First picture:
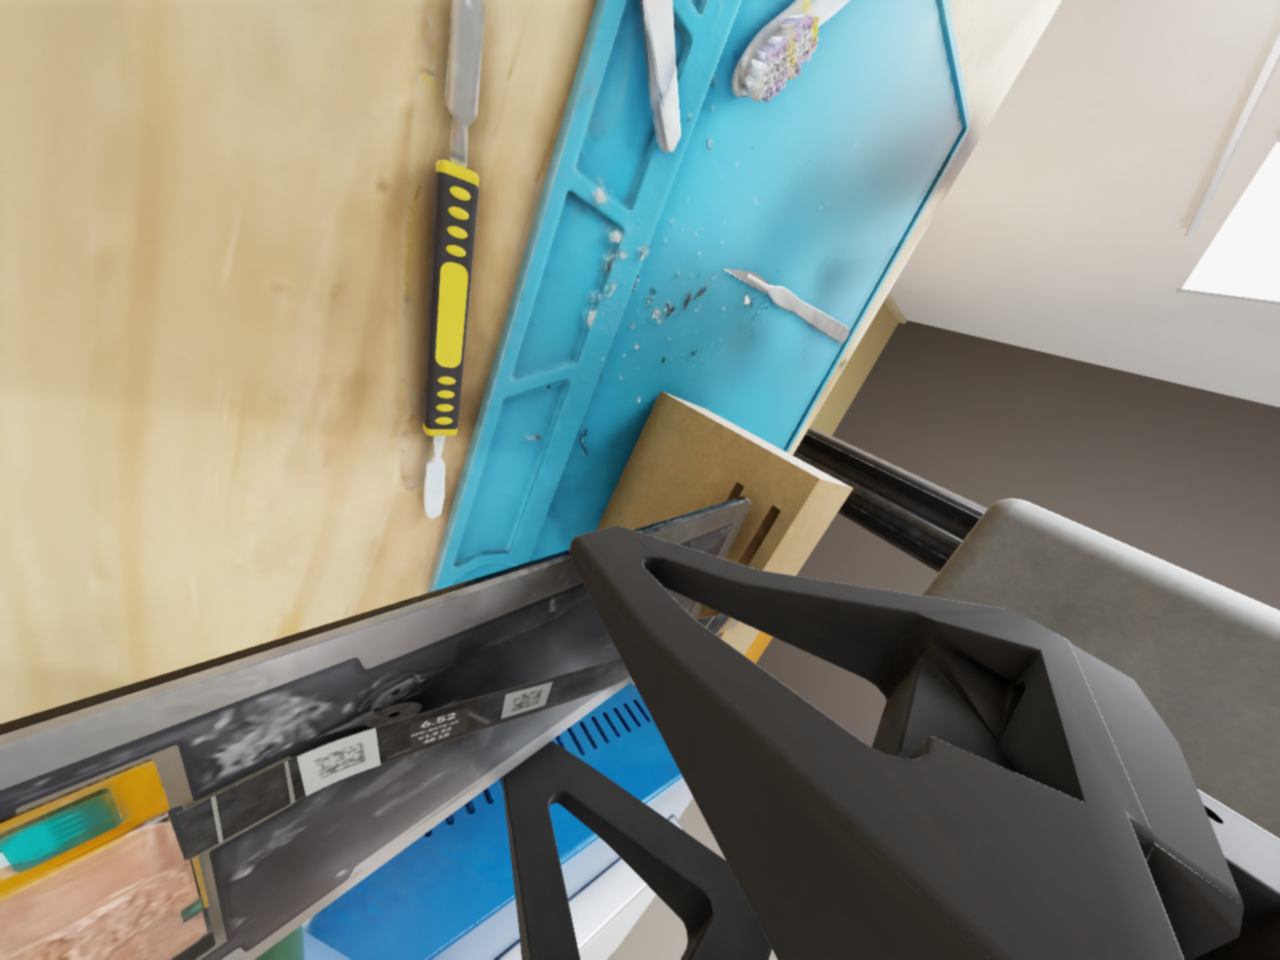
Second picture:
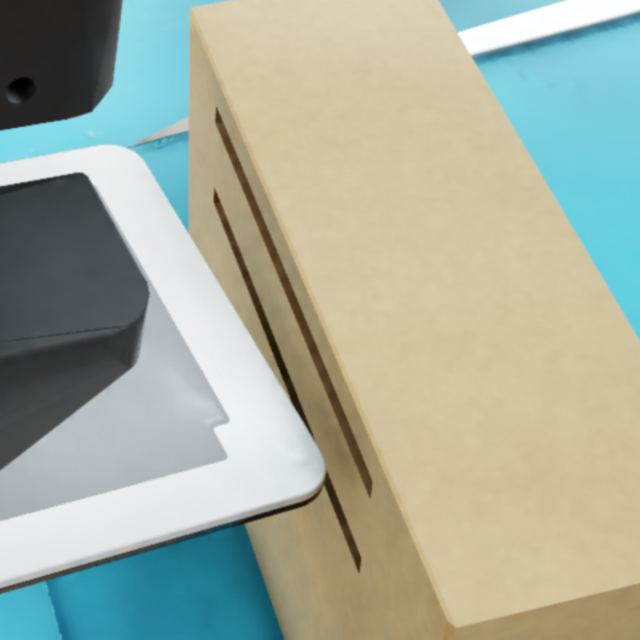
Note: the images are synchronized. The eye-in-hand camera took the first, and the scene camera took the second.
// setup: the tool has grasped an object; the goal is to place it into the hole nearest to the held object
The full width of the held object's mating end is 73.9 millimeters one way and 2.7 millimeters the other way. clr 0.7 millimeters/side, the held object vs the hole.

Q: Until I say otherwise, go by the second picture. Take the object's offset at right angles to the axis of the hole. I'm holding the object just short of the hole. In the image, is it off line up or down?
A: down
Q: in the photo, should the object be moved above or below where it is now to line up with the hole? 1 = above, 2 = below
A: 1
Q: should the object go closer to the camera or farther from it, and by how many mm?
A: closer to the camera, 5 mm
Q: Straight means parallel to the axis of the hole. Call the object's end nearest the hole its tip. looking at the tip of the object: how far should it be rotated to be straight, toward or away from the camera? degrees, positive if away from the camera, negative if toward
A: -12°
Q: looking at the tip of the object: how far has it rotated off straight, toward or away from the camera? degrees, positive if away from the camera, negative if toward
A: +12°
